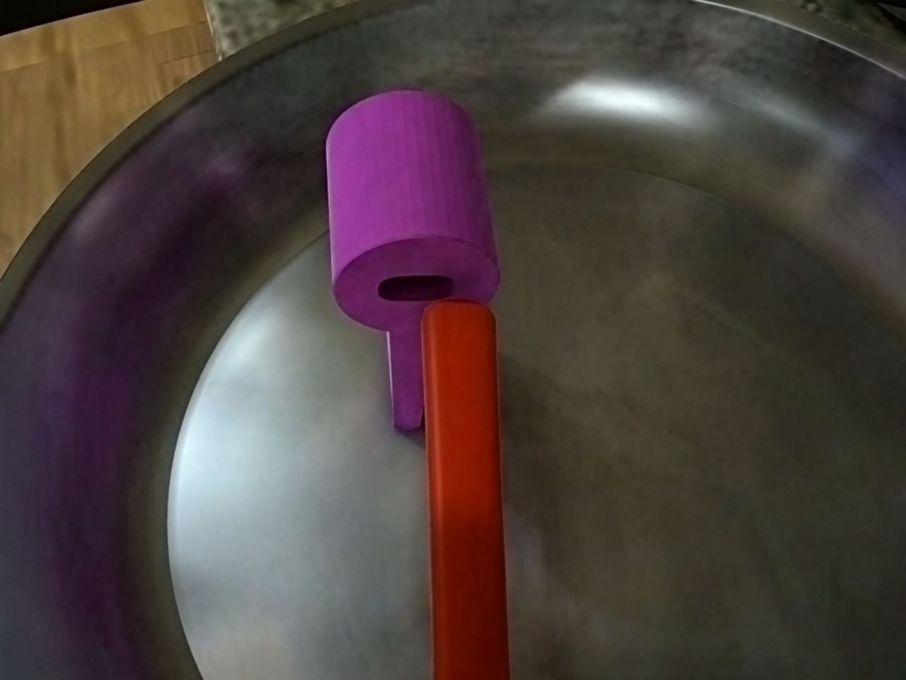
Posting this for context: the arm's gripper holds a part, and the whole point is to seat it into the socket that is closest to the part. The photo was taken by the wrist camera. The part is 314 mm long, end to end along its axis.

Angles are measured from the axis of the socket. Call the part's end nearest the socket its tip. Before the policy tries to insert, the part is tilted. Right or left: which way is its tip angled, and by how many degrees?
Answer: Right, 4 degrees
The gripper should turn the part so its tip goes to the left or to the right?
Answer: So the tip goes to the left.
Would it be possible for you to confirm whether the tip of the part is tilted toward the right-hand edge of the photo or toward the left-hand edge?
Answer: It is tilted toward the right-hand edge.
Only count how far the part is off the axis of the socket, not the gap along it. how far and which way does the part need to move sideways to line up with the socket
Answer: 8.9 mm left
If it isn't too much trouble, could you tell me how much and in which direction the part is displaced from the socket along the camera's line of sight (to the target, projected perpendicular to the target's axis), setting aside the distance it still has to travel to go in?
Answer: 2.7 mm toward the camera
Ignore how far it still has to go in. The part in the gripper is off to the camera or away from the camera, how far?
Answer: To the camera, 2.7 mm.
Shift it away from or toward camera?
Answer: Away
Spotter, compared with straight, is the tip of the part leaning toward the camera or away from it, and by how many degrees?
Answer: Away from the camera, 4°
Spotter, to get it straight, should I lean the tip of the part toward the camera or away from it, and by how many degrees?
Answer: Toward the camera, 4°
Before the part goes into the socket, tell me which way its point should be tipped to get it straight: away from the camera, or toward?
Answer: Toward
